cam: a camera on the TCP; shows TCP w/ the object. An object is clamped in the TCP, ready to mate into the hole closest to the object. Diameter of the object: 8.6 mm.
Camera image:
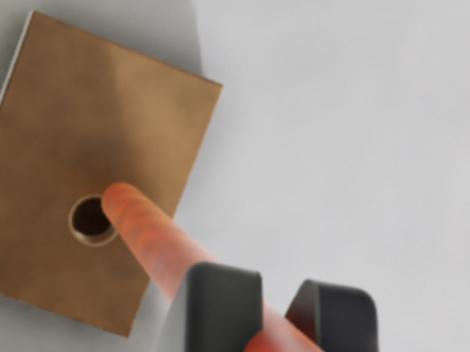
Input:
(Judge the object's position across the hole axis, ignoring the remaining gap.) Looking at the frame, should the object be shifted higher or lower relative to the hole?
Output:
Lower

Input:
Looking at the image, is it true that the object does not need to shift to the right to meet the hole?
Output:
Yes

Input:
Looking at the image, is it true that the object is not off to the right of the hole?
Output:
No
